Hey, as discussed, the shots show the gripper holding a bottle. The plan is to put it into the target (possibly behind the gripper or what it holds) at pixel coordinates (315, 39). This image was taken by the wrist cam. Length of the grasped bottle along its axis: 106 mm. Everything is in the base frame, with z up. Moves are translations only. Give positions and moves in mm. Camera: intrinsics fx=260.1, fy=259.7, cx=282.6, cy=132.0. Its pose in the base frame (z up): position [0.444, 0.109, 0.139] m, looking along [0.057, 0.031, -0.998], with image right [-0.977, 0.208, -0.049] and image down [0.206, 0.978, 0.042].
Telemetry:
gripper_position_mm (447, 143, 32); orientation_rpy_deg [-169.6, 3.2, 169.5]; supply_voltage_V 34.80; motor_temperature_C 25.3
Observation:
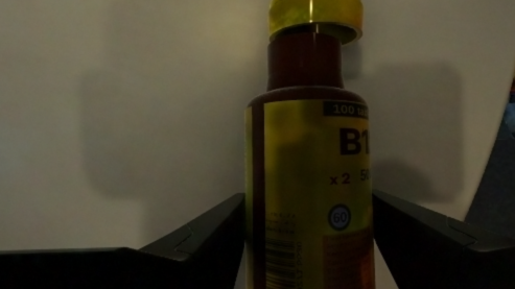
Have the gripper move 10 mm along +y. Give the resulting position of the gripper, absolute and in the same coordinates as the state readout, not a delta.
(447, 153, 32)
